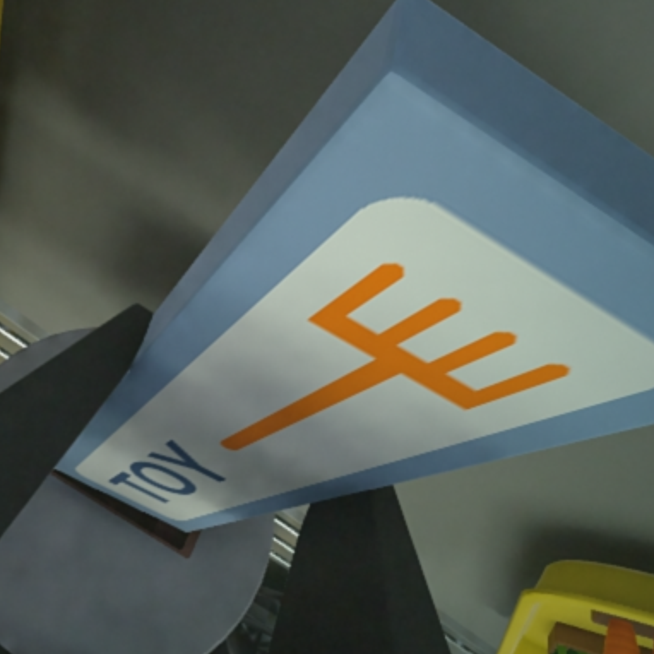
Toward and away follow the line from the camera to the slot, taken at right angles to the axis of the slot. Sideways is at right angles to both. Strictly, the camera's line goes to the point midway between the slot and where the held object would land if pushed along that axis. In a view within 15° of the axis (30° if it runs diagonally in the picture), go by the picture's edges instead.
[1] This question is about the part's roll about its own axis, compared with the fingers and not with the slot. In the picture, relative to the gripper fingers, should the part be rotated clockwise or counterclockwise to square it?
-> It should be rotated clockwise.
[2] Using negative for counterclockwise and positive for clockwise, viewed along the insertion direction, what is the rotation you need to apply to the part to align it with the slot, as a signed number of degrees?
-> +6.2°
